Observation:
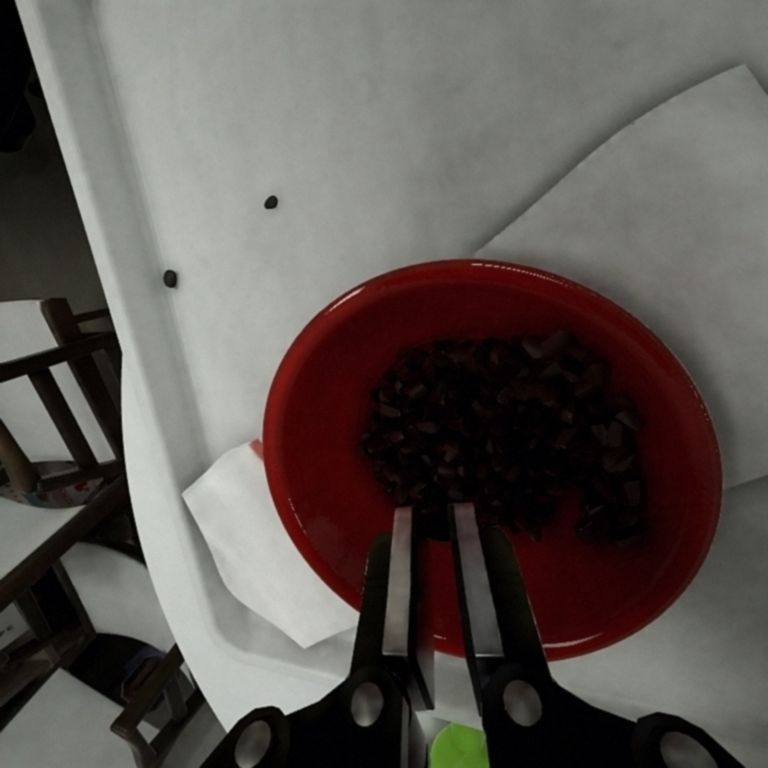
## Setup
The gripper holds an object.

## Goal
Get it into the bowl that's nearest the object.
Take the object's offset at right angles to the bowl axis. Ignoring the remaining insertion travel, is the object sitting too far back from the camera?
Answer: No.
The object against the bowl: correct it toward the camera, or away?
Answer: away
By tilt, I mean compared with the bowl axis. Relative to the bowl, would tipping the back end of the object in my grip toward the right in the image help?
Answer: No
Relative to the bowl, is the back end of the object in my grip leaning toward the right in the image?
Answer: Yes
